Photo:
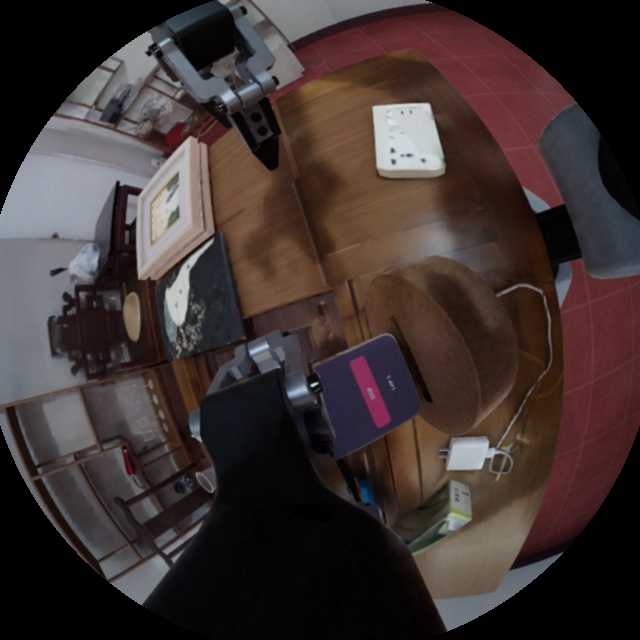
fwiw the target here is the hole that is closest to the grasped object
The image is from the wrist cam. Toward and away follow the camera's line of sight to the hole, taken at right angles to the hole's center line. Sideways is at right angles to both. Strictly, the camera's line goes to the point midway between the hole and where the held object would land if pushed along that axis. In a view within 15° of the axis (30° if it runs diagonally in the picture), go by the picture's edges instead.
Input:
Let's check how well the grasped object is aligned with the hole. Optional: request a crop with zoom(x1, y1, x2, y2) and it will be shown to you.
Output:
zoom(280, 260, 480, 460)
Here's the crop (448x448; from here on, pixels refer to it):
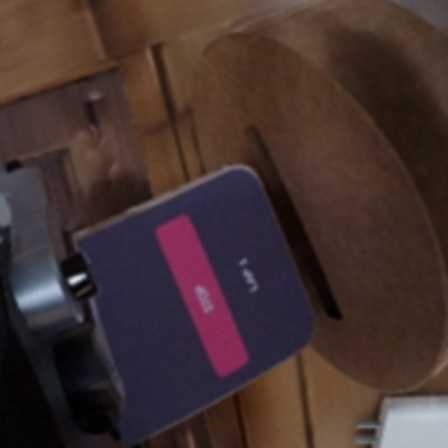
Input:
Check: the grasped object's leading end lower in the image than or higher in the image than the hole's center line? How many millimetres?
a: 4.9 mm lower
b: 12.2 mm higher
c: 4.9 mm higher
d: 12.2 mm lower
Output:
a
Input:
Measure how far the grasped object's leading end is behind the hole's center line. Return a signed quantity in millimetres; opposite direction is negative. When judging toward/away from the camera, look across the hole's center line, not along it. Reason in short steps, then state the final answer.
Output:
Leading end at (286, 248), hole at (295, 226)
Gap along the axis ≈ 3.1 mm
Pushed straight in, it lands at (293, 244)
Its miss has a component of 11.2 px away from the viewer
Scale that way ≈ 1.09 px/mm
Offset = 11.2 / 1.09 = 10.3 mm
Final answer: 10.3
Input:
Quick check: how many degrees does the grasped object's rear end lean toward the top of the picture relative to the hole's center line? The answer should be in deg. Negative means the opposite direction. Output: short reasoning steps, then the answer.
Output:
Leading end at (286, 248)
50 mm back along its center line: (169, 312)
If it were straight, that would be at (169, 316)
The difference has a component of 3.5 px toward the top of the picture
At about 2.84 px/mm, that's 3.5 / 2.84 = 1.2 mm
Its rear end leans asin(1.2 / 50) = 1° that way, so its leading end points toward the bottom of the picture
Final answer: 1
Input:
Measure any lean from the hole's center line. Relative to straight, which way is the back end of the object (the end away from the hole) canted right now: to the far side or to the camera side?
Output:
Camera side
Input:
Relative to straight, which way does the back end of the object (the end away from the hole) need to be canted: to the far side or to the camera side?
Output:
Far side
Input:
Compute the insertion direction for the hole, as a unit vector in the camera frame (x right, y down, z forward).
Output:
[0.89, -0.42, 0.15]
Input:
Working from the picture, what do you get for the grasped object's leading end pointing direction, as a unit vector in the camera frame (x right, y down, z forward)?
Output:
[0.90, -0.37, 0.21]
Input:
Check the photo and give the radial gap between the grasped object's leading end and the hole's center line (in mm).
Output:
11.4
